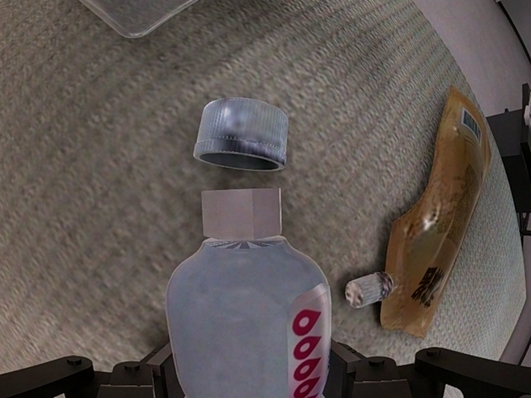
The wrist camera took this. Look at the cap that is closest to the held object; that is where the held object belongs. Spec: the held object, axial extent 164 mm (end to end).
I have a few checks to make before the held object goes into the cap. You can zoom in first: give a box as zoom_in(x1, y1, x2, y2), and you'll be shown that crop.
zoom_in(110, 88, 420, 398)
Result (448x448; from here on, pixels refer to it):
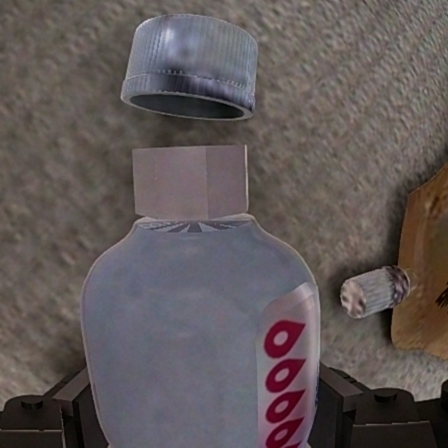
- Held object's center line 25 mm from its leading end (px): (195, 258)

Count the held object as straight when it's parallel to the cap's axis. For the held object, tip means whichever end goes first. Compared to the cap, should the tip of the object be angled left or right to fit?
Right.

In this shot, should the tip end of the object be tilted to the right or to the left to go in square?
It should be tilted to the right.
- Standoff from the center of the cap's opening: 9.1 mm
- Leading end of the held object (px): (191, 146)
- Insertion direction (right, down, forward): [0.12, -0.99, 0.03]
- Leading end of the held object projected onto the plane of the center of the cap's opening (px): (196, 105)
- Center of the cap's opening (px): (186, 107)

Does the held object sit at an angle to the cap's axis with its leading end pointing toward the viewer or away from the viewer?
Toward

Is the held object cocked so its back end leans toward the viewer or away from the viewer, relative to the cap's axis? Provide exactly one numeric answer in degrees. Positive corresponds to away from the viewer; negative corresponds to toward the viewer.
+3
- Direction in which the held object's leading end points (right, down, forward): [-0.03, -1.00, -0.04]

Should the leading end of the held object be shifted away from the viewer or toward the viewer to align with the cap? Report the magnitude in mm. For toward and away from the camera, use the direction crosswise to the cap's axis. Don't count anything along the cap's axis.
4.1 mm away
